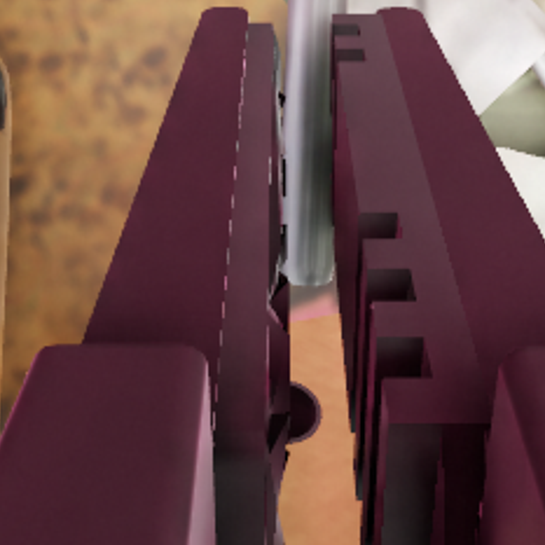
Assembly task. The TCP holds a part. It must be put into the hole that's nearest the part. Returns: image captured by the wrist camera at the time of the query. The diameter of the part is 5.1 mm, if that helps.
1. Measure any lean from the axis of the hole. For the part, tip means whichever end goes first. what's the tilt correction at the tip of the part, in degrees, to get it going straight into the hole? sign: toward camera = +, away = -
-23.4°
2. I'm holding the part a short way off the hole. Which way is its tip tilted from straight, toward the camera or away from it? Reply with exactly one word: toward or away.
toward
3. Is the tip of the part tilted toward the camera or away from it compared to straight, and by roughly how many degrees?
Toward the camera, 23.4°
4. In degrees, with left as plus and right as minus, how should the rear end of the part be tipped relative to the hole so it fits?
-3.1°
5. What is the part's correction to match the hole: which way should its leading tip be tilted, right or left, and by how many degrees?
Left, 3.1 degrees
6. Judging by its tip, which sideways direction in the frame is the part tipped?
Right
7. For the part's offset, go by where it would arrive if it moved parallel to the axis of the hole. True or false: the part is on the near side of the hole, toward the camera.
True
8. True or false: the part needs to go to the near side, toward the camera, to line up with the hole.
False
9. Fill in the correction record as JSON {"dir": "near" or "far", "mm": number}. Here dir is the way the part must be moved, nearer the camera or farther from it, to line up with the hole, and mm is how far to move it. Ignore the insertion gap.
{"dir": "far", "mm": 3}
